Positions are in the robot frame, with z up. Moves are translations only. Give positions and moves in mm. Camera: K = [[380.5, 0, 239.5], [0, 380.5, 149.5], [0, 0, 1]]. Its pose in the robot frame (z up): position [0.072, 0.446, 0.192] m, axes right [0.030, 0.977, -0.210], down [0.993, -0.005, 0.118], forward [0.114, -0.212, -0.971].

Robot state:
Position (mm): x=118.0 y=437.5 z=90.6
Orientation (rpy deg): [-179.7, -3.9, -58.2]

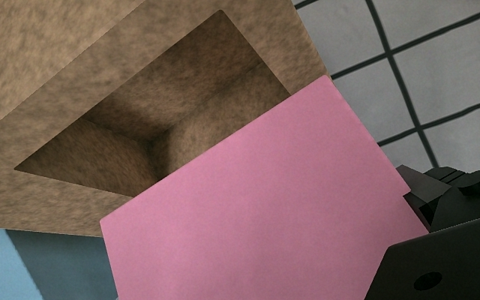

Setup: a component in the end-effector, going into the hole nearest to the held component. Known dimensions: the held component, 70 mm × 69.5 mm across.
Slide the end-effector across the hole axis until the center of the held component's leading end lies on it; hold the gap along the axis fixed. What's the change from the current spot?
x=0.1 y=-11.8 z=12.6
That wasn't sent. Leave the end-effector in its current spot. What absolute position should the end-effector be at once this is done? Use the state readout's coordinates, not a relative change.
x=118.0 y=437.5 z=90.6
